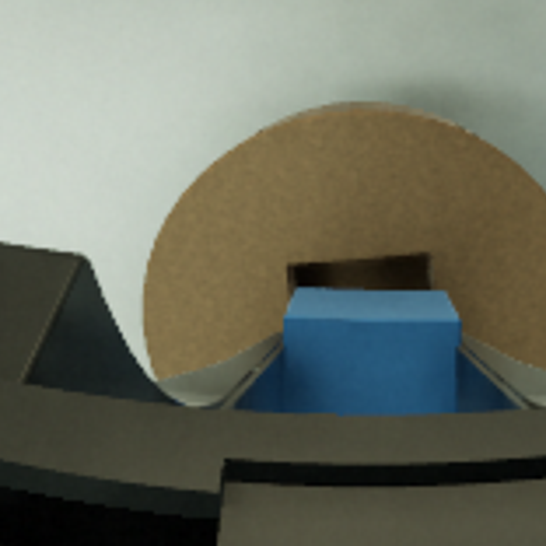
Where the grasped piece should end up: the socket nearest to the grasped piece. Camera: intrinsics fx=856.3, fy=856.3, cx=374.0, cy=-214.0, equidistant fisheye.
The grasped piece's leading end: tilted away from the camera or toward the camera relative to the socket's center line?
Away

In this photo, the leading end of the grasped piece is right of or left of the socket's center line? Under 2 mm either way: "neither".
neither

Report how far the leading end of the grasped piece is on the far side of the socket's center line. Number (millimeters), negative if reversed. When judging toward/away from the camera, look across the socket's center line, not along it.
3

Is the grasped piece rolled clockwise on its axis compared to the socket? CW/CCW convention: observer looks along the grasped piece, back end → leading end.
Yes

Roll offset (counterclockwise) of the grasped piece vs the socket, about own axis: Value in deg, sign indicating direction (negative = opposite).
-7

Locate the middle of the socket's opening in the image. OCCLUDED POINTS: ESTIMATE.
(365, 325)

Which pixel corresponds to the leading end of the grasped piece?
(369, 358)

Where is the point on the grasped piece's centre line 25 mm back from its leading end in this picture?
(370, 394)

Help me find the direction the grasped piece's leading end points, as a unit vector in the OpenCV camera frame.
[-0.02, 0.39, 0.92]

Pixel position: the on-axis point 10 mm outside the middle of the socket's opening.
(365, 340)

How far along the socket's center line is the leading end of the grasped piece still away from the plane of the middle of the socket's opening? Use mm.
Unclear from this far: roughly 0 to 18 mm. A closer look would help.

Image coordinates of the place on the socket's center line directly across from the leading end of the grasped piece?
(365, 344)

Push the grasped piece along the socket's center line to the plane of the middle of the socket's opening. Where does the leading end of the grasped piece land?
(368, 339)
